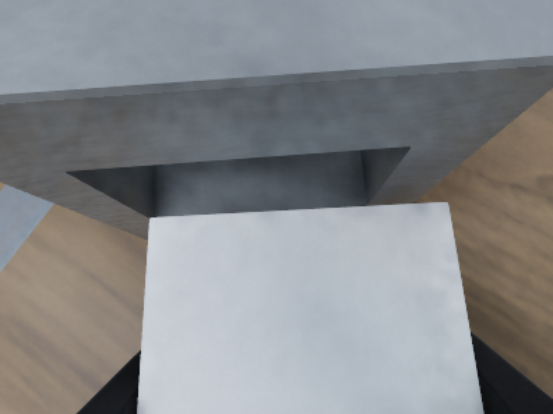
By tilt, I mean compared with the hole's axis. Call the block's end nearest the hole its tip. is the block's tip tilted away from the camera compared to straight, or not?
yes
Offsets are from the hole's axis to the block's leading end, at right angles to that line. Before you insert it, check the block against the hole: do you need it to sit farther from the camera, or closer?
Closer
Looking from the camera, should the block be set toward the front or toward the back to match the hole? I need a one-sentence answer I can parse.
It should be set toward the front.
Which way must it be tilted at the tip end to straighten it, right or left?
left
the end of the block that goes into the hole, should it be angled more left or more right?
left
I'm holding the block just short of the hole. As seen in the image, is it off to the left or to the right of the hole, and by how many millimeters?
To the right, 9.8 mm
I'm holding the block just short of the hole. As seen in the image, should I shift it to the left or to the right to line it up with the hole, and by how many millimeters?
To the left, 9.8 mm
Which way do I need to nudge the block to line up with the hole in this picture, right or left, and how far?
Left, 9.8 mm
